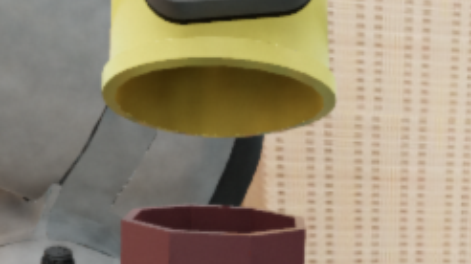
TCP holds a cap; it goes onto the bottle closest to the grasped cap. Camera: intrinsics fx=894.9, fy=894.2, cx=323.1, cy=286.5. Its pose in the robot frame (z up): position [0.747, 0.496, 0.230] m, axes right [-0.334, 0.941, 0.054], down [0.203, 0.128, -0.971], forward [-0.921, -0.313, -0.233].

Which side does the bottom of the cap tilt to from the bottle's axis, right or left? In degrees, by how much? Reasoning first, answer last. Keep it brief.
Bottom at [220, 106]
10 mm back along its center line: [221, 38]
If it were straight, that would be at [222, 32]
The difference has a component of 1.2 px left
At about 7.17 px/mm, that's 1.2 / 7.17 = 0.2 mm
Its top leans asin(0.2 / 10) = 1° that way, so its bottom points right
Final answer: 1° right

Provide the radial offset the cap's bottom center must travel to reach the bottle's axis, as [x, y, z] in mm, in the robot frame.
[-0.6, -0.3, 0.0]

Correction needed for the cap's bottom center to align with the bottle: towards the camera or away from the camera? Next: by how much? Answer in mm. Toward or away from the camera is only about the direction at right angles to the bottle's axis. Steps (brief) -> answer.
Bottom at [220, 106], bottle at [217, 217]
Gap along the axis ≈ 16.1 mm
Pushed straight on, it lands at [217, 218]
Its miss has a component of 0.8 px towards the camera
Scale that way ≈ 1.12 px/mm
Offset = 0.8 / 1.12 = 0.7 mm
Final answer: 0.7 mm away

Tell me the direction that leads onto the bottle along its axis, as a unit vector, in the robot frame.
[0.00, 0.00, -1.00]

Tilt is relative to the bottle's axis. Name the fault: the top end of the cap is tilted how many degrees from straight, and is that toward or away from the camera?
21 degrees away from the camera

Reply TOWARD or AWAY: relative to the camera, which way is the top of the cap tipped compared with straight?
AWAY

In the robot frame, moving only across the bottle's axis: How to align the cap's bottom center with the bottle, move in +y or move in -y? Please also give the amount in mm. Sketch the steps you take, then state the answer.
Move right ≈ 0.0 mm, along [-0.44, 0.90, 0.00]
Move away from the camera ≈ 0.7 mm, along [-0.90, -0.44, 0.00]
y: 0.0 × 0.9 + 0.7 × -0.44 = -0.3 mm
Final answer: 0.3 mm -y
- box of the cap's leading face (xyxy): [102, 63, 335, 139]
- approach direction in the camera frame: [-0.05, 0.97, 0.23]
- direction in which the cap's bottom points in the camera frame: [0.01, 0.99, -0.12]
